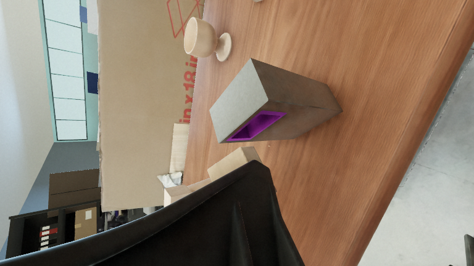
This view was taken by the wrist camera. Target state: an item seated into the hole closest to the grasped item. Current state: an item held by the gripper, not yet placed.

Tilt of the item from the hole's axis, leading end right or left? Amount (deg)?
8 deg left

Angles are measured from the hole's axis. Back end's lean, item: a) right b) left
a
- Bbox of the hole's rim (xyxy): [230, 114, 281, 138]

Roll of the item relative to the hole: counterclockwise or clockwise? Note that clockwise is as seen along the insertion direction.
Clockwise
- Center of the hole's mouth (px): [254, 127]
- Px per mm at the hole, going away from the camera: 0.5
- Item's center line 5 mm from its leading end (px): [233, 165]

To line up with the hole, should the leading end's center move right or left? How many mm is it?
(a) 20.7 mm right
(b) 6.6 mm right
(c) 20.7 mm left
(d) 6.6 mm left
a

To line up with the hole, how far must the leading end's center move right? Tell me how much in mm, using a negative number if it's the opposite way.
+20.7

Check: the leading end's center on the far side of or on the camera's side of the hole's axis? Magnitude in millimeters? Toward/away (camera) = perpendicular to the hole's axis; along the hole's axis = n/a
4.5 mm to the camera's side

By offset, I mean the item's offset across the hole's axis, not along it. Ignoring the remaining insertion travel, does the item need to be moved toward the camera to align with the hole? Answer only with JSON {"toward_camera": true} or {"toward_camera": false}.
{"toward_camera": false}

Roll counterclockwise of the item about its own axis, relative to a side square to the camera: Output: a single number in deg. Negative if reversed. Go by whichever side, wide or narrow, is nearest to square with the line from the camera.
+36
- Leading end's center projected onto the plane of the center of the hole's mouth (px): [223, 135]
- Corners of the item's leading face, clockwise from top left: [206, 169], [239, 146], [253, 145], [222, 166]
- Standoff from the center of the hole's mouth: 15.0 mm
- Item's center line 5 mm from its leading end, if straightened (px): [232, 165]
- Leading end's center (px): [230, 157]
